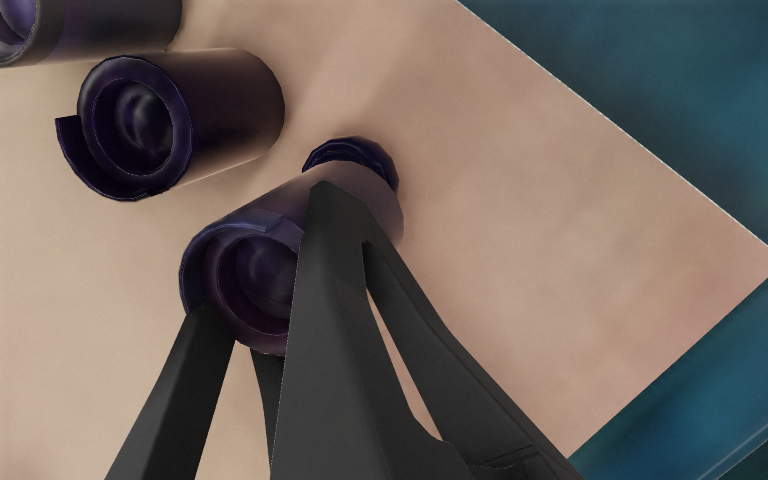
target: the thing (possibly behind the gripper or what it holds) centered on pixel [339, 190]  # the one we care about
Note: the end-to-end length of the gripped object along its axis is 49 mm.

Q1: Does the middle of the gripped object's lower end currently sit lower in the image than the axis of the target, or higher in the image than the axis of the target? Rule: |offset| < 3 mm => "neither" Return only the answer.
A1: lower
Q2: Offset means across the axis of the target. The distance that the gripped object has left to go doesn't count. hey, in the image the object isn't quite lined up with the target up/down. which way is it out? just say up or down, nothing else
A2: down
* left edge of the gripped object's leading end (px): [290, 214]
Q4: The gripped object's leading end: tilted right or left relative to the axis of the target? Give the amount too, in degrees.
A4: 0 degrees
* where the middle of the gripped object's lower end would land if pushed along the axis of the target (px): [351, 216]
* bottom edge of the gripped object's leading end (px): [347, 276]
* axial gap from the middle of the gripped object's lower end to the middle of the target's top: 0.35 cm
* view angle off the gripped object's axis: 28 degrees
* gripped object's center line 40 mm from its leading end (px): [271, 280]
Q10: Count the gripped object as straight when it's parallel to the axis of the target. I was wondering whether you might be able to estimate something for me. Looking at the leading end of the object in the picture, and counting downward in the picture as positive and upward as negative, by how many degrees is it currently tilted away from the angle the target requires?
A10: -2°
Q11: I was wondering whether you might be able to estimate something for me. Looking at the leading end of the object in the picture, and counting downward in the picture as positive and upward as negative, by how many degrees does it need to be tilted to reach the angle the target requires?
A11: +2°
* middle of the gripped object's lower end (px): [346, 219]
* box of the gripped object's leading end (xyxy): [290, 160, 404, 276]
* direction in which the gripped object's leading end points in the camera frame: [0.31, -0.32, 0.89]
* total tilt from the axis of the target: 2 degrees
